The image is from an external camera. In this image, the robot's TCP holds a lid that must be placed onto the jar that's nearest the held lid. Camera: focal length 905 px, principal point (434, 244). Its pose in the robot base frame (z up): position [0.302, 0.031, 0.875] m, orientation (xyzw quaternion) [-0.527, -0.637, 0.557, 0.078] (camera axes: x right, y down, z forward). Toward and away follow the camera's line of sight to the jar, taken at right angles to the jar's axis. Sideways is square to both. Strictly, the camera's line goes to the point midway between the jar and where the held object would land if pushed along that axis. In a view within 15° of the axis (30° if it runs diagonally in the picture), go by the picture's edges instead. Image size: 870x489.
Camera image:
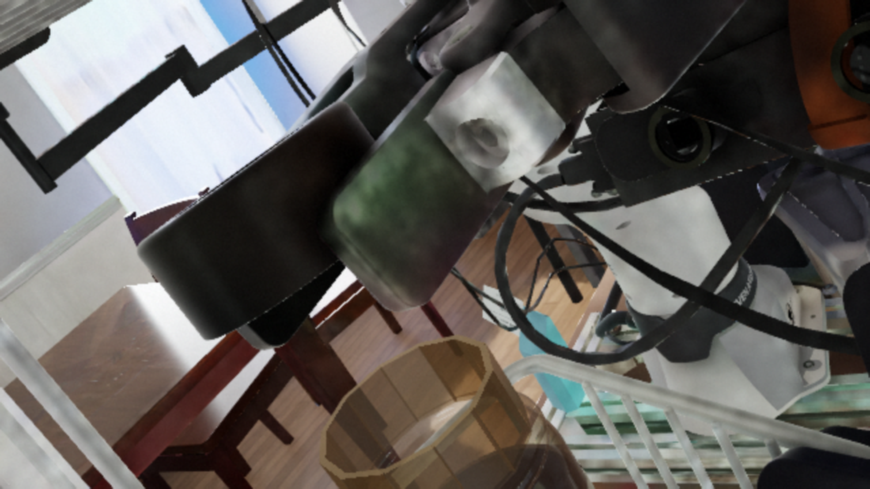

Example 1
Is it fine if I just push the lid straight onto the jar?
No. Swing the lid's upper end 2.6° to the right and 10.4° nearer to the camera, pivoting on its bottom. Then guide it straight on.
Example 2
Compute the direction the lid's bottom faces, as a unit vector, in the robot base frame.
[0.08, 0.17, -0.98]
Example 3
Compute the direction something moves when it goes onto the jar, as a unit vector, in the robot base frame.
[0.00, 0.00, -1.00]
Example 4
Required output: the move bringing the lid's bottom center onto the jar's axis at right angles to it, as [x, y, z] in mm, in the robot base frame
[0.0, -0.1, 0.0]
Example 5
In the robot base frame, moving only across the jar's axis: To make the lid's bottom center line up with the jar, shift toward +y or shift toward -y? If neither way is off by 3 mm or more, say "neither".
neither
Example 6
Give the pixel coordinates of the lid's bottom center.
(307, 260)
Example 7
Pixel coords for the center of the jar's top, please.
(403, 401)
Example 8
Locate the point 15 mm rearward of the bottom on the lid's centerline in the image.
(255, 192)
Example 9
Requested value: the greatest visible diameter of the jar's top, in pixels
202 px
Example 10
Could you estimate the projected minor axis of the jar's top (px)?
97 px
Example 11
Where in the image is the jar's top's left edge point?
(320, 461)
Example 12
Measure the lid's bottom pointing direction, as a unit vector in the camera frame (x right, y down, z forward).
[0.57, 0.80, 0.20]
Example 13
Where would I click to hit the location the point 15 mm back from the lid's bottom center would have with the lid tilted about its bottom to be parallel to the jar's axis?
(259, 192)
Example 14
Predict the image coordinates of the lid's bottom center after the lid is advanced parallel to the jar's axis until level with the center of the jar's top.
(404, 401)
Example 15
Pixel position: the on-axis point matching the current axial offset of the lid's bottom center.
(306, 261)
